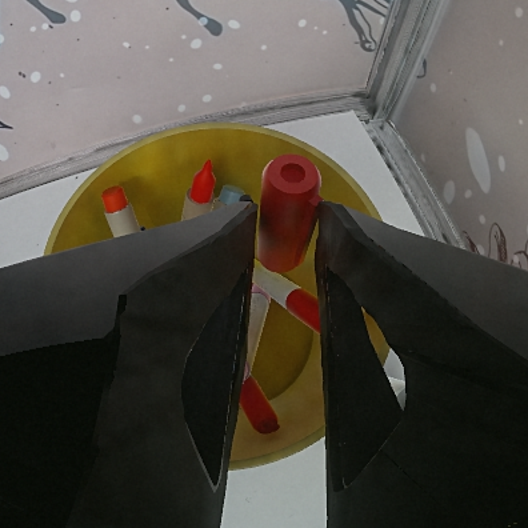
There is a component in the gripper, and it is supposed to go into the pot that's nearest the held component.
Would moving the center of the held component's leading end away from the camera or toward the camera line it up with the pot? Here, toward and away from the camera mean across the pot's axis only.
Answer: toward

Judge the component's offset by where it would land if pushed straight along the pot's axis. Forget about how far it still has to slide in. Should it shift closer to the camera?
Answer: Yes

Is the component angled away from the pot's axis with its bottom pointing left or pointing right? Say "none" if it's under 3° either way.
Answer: none

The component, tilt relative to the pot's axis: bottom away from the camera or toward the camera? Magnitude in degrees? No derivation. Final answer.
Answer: toward, 3°

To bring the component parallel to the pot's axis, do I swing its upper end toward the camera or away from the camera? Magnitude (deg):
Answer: toward, 3°

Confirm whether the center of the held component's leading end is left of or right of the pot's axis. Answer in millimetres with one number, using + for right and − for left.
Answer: 21

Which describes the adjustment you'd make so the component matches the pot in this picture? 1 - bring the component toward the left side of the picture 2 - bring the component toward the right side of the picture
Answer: 1
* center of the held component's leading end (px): (279, 252)
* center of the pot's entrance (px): (208, 267)
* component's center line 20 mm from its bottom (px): (285, 218)
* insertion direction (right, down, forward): [-0.06, 0.47, 0.88]
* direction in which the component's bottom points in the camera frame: [-0.05, 0.51, 0.86]
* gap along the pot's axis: 2 mm
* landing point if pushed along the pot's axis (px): (278, 255)
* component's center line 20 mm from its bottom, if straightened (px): (286, 221)
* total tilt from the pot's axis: 3°
